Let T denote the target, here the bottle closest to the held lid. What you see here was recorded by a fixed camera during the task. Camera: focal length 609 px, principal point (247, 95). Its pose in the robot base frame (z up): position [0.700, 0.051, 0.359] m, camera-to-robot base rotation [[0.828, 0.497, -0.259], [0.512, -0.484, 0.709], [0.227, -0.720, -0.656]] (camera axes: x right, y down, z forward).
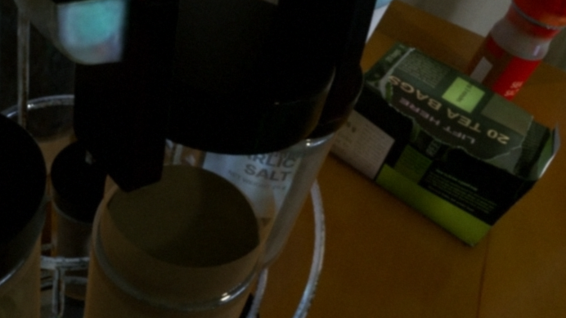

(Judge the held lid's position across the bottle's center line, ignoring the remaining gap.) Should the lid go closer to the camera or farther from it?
Closer
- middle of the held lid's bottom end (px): (216, 85)
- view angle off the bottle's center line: 36.2°
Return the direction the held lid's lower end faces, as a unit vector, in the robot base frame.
[0.08, -0.11, -0.99]
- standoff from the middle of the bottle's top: 38.5 mm
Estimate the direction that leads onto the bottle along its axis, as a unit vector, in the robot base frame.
[0.00, 0.00, -1.00]
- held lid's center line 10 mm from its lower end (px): (226, 45)
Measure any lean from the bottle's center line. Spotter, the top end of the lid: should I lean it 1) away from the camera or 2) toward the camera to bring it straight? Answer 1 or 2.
2
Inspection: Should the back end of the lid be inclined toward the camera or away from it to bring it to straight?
The back end should be inclined 7.7° toward the camera.
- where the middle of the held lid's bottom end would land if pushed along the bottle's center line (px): (187, 196)
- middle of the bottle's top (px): (184, 222)
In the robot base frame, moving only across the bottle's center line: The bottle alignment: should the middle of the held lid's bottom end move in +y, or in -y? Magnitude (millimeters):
-y, 6.7 mm
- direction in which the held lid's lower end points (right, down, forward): [-0.22, 0.81, 0.55]
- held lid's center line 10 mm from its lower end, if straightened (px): (226, 49)
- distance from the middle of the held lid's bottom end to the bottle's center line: 7.8 mm
